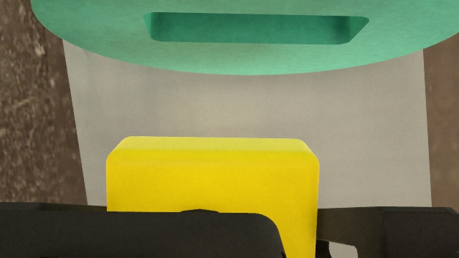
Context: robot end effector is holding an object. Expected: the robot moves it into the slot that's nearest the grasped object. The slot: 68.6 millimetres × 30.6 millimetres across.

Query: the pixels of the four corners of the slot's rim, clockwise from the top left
[141, 11], [374, 16], [346, 45], [151, 41]

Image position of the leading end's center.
[213, 143]

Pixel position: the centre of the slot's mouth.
[253, 30]

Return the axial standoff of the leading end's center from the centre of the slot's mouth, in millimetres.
36 mm

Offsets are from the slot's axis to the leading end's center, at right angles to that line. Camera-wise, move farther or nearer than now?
Nearer

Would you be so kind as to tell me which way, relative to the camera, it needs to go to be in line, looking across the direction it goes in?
Toward the camera

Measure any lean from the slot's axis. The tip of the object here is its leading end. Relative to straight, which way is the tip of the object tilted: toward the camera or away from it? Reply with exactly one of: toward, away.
toward

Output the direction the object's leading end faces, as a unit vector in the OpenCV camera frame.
[0.02, -0.99, -0.17]

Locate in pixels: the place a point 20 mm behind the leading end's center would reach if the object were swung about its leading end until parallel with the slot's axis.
[213, 203]

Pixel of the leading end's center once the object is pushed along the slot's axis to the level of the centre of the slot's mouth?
[214, 40]
